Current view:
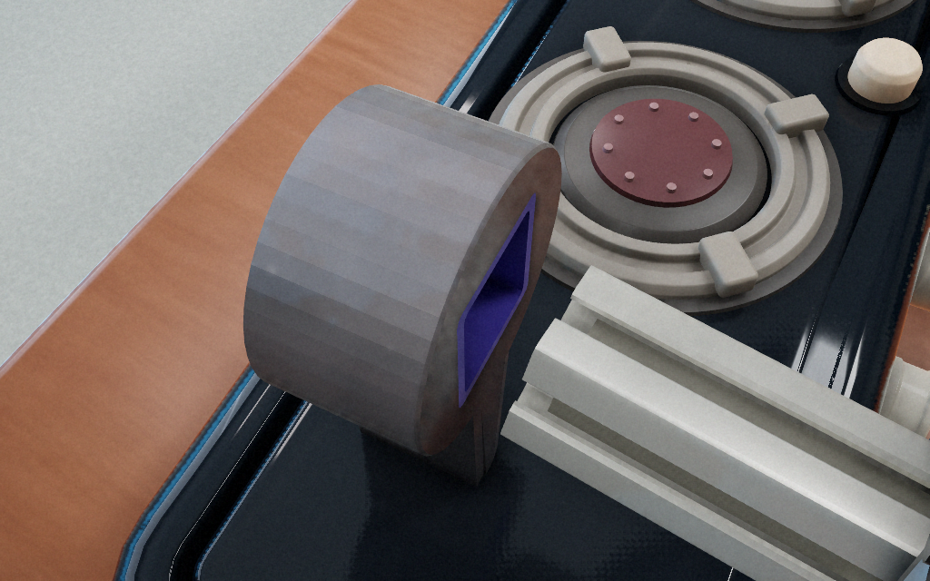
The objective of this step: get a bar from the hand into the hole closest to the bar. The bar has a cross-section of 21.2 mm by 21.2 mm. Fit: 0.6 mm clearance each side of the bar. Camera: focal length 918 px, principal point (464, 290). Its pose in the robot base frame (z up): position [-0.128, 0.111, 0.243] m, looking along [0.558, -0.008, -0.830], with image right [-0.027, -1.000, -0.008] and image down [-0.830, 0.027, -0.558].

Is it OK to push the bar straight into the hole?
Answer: No. Tilt the bar's back end 6° toward the top of the picture and 3° to the near side, pivoting on its leading end. Twist it 14° counterclockwise, as seen from its back end. Shift the bar 3.7 mm toward the top of the picture and 1.9 mm to the far side. Then guide it straight in.
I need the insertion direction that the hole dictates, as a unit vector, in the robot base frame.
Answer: [0.47, 0.88, 0.00]
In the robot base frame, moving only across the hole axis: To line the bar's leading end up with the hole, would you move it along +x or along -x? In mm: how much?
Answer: +x, 3.7 mm
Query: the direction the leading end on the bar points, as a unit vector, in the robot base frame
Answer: [0.52, 0.85, 0.10]
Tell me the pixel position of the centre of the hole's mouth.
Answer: (496, 303)
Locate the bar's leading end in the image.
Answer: (545, 349)
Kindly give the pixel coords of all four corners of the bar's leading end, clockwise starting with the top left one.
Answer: (593, 261), (555, 351), (498, 437), (534, 348)
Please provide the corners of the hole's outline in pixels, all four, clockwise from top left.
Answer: (530, 207), (523, 290), (464, 395), (464, 319)
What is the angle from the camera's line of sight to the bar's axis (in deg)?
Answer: 85°
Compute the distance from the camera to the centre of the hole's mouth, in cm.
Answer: 14.3 cm
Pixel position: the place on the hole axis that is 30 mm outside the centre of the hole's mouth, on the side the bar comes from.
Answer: (681, 378)
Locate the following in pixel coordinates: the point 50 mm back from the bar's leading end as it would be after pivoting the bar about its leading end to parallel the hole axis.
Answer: (882, 489)
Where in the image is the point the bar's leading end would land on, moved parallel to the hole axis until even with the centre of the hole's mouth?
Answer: (484, 324)
